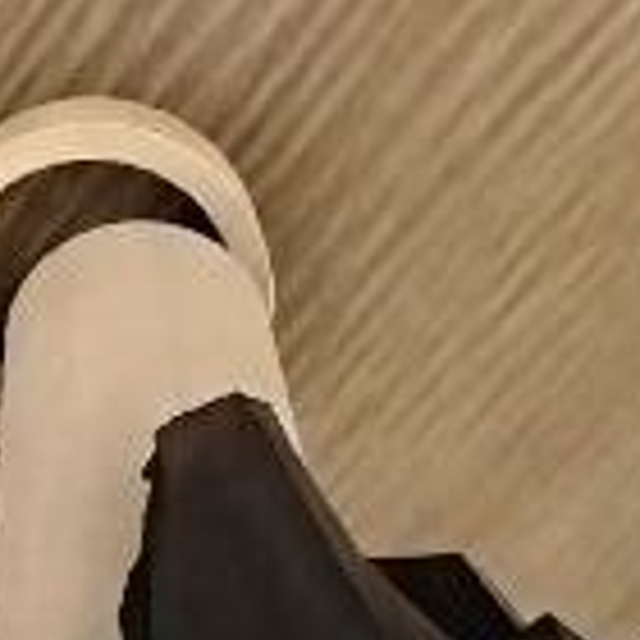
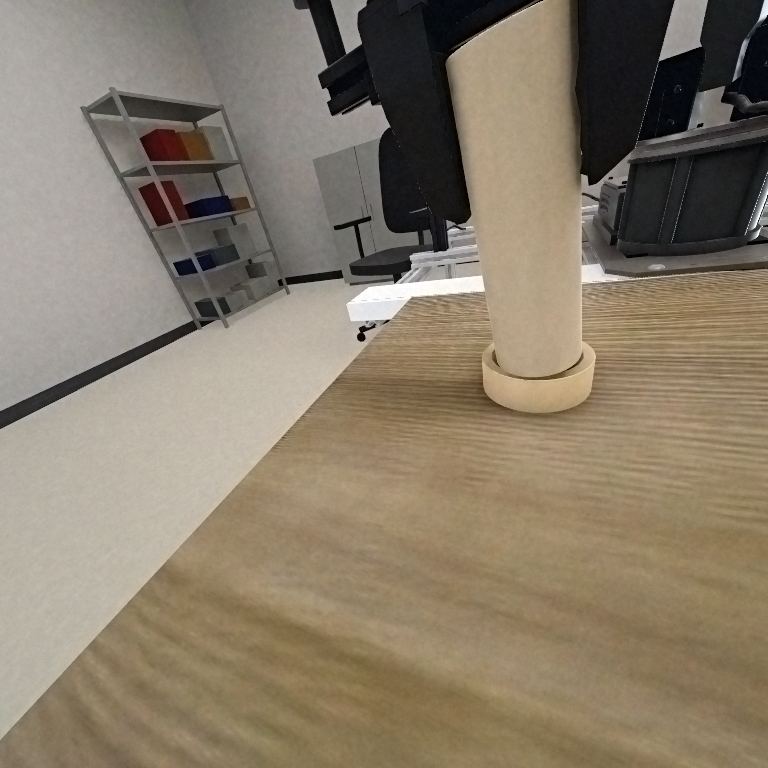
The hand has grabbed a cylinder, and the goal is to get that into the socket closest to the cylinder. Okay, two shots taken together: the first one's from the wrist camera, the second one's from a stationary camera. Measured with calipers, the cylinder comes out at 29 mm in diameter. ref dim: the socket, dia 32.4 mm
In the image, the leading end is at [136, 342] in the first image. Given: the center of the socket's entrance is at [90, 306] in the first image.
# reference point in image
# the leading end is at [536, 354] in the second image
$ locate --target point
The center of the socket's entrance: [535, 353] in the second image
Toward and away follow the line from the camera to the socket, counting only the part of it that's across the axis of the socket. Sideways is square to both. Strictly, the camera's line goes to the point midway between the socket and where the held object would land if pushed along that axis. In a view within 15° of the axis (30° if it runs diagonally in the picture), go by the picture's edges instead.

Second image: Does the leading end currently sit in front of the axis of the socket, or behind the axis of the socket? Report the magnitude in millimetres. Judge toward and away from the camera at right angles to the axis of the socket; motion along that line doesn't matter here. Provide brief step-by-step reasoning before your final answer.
The second image: leading end at [536, 354], socket at [535, 353]
The first image: leading end at [136, 342], socket at [90, 306]
Let g be the gap along the axis, d the offset away from the second image's camera, and s the offset to the right in the second image
s ≈ 0.6 mm
In the second image it looks -0.2 mm out along the axis: 0.88 g + 0.47 d = -0.2
In the first image it looks 5.3 mm across the axis (right is positive): -0.83 d + 0.56 s = 5.3
Solving: g = 3.0 mm, d = -6.0 mm
So: in front, 6.0 mm
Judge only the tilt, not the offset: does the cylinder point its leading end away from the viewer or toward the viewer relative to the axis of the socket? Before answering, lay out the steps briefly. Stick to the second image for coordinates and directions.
If it were straight, the cylinder would be seen about 62° from end-on
It's seen about 56° from end-on
Its tail end leans 62 - 56 = 6° toward the viewer, so its leading end points away from the viewer
So: away
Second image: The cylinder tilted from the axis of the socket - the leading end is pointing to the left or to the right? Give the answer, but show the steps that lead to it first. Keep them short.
Leading end at [536, 354]
50 mm back along its center line: [524, 215]
If it were straight, that would be at [543, 207]
The difference has a component of 18.9 px to the left
At about 3.75 px/mm, that's 18.9 / 3.75 = 5.0 mm
Its tail end leans asin(5.0 / 50) = 6° that way, so its leading end points to the right
So: right
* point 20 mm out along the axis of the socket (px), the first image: [87, 370]
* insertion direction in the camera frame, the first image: [0.04, -0.44, 0.90]
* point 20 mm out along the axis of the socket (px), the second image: [537, 305]
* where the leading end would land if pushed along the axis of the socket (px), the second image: [536, 360]
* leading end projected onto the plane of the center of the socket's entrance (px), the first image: [136, 333]
